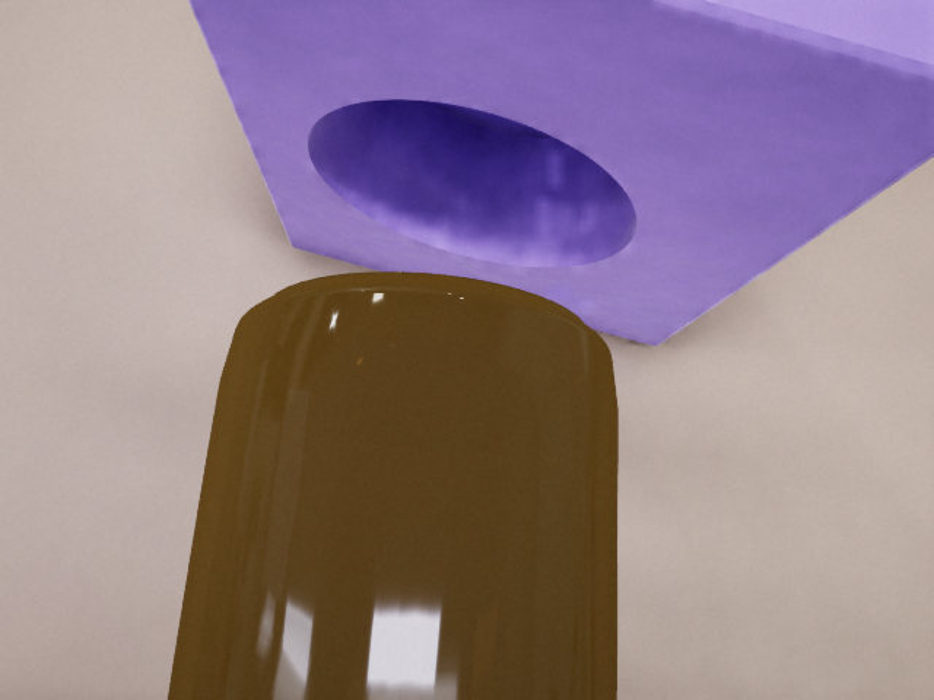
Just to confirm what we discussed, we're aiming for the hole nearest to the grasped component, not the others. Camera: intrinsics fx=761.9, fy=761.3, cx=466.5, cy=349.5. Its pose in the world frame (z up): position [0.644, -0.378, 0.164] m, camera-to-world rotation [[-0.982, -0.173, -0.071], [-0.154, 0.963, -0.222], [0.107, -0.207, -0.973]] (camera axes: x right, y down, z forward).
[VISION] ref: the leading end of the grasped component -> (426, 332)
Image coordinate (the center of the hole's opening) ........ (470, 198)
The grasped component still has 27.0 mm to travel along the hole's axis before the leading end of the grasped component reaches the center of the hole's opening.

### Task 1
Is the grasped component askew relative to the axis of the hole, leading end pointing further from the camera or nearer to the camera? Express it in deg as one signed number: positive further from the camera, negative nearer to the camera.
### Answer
4

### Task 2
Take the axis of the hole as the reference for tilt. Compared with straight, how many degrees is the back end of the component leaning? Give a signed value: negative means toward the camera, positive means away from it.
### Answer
-4°

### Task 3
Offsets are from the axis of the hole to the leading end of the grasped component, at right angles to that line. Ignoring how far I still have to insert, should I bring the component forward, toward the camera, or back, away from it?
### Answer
I should bring it back.

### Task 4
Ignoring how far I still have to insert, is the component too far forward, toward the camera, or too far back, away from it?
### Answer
It's too far forward.

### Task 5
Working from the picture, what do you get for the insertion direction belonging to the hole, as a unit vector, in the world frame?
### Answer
[-0.10, -1.00, 0.00]

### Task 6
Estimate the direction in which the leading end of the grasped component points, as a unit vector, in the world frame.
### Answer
[0.08, -0.99, -0.07]

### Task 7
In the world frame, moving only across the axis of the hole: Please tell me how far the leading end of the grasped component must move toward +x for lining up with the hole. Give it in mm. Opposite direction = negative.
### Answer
-0.8

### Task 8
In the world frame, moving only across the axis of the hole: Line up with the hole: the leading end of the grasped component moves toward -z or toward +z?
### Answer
-z

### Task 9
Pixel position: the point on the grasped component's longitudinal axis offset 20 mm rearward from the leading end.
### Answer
(415, 473)

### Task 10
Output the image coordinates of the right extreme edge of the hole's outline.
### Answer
(628, 244)

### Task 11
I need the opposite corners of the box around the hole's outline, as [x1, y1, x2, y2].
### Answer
[308, 99, 636, 267]

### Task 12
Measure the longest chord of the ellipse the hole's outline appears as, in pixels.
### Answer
340

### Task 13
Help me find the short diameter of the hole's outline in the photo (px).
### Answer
144

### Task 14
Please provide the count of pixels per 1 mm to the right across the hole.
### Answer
6.0

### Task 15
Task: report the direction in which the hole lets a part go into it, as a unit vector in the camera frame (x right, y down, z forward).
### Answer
[0.25, -0.94, 0.23]

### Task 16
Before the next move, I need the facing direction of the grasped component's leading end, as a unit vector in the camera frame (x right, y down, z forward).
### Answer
[0.07, -0.96, 0.28]

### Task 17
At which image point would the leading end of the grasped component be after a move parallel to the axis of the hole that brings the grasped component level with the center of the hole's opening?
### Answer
(474, 165)
